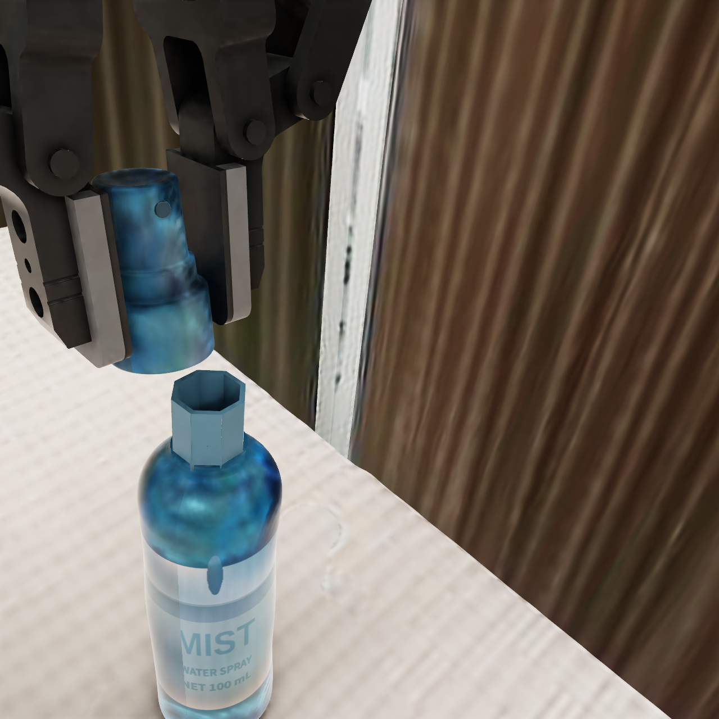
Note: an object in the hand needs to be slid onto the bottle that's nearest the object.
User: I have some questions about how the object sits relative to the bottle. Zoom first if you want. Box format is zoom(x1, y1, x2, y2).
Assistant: zoom(0, 120, 370, 490)
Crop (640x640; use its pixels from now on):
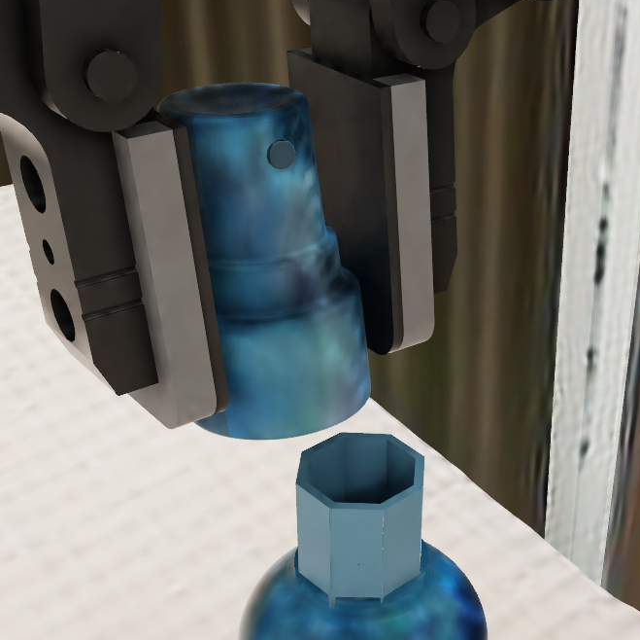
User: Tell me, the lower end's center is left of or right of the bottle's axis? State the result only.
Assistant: Left
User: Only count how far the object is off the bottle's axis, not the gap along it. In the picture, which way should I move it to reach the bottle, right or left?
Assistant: right
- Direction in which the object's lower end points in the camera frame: [-0.03, 0.87, 0.49]
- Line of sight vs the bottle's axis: 52°
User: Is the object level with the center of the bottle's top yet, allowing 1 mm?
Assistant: No
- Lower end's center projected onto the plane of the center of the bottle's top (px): (283,467)
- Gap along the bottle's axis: 11.7 mm
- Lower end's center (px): (279,399)
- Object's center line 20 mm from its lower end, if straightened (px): (271,271)
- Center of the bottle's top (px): (361,468)
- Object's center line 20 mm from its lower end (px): (262,264)
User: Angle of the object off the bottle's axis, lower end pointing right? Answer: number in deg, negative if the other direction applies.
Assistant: 3
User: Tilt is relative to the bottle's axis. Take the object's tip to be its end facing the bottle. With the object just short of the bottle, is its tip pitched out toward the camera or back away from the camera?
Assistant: Out toward the camera
